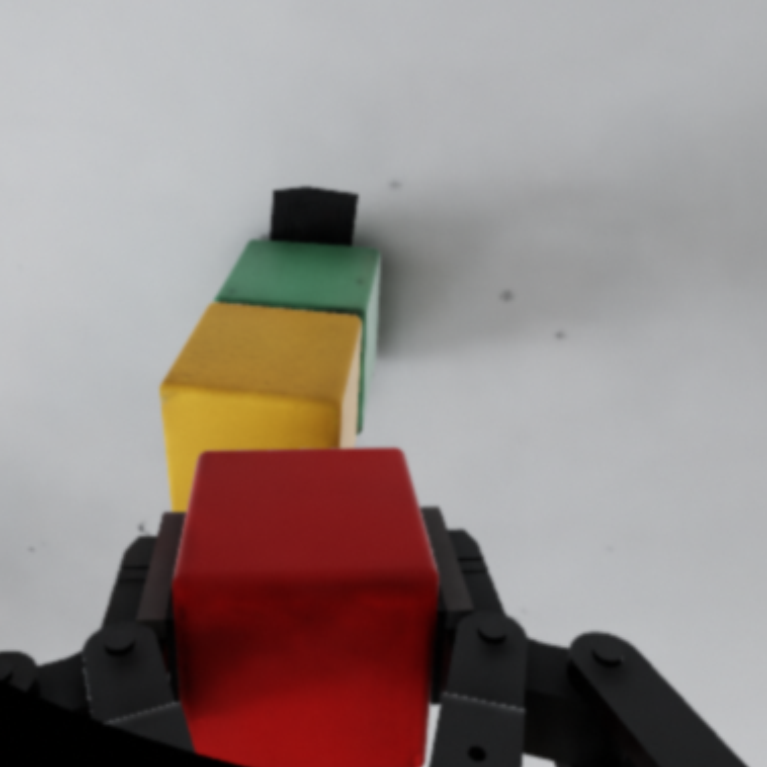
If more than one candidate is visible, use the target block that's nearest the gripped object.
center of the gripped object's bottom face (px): (301, 533)
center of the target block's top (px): (249, 468)
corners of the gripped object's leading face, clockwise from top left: (198, 447), (403, 444), (394, 611), (207, 616)
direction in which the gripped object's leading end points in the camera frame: [-0.06, -0.36, 0.93]
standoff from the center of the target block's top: 22.7 mm
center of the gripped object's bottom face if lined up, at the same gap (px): (227, 529)
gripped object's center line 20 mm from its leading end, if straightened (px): (285, 599)
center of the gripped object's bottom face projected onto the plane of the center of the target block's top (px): (317, 471)

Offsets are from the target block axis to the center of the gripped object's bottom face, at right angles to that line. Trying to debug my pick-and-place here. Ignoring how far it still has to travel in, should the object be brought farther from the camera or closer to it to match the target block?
Farther

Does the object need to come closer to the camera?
No.

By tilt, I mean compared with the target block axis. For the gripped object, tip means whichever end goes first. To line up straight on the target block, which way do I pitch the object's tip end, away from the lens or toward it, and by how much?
Toward the lens, 12°

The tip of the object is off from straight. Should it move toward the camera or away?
toward

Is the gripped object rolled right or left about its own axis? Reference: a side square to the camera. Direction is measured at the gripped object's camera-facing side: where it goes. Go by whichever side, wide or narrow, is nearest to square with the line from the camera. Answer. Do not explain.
right

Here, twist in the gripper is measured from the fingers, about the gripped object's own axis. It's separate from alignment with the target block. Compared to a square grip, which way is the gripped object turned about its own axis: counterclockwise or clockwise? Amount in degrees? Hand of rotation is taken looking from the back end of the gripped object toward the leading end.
0°

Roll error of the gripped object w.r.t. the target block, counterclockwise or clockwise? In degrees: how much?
1° counterclockwise

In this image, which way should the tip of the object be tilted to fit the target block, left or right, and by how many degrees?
Right, 9 degrees
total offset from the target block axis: 18.1 mm
